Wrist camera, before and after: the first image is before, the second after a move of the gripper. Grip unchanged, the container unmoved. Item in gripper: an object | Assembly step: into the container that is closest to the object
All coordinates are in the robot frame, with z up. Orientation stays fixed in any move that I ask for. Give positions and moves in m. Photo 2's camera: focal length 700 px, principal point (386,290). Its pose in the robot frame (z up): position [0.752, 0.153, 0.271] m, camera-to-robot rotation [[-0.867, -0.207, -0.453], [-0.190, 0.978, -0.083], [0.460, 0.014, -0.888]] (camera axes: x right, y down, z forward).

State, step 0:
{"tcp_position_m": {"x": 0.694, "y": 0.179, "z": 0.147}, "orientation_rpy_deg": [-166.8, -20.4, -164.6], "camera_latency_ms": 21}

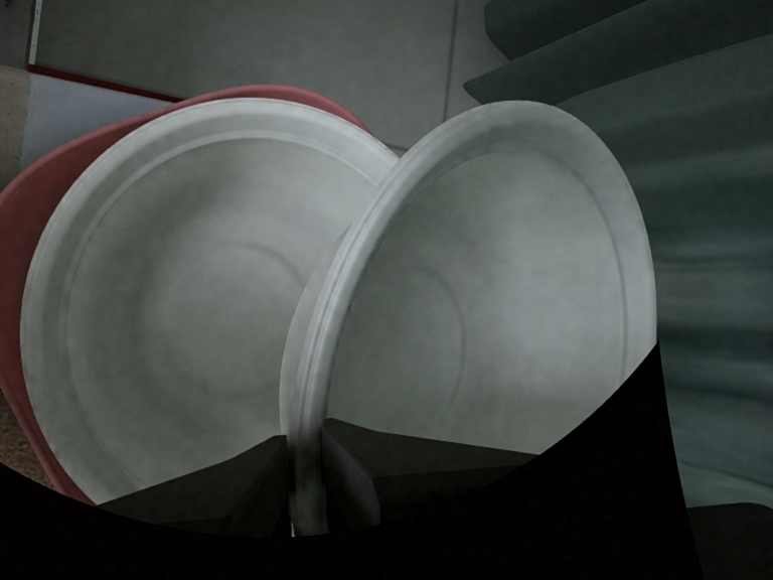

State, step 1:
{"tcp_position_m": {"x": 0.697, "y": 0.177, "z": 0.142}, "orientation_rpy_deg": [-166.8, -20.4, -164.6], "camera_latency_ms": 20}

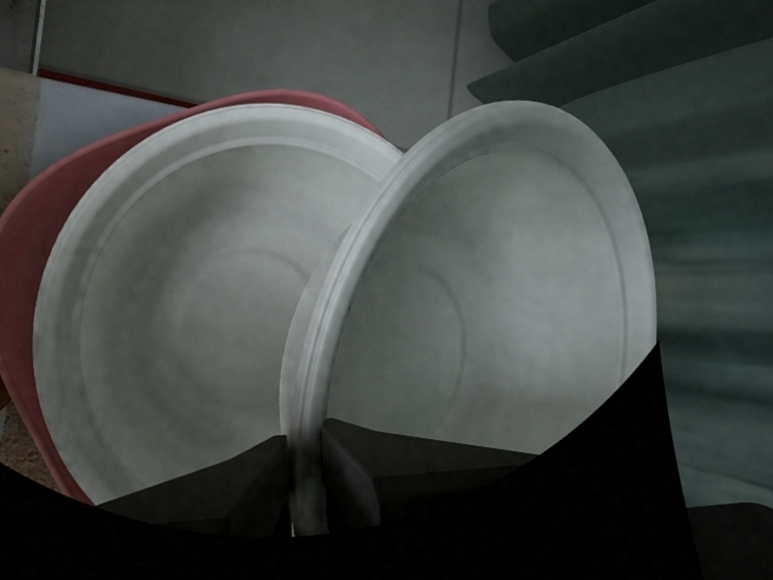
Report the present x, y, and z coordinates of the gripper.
{"x": 0.697, "y": 0.177, "z": 0.142}
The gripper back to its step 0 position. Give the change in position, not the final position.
{"x": -0.003, "y": 0.002, "z": 0.005}
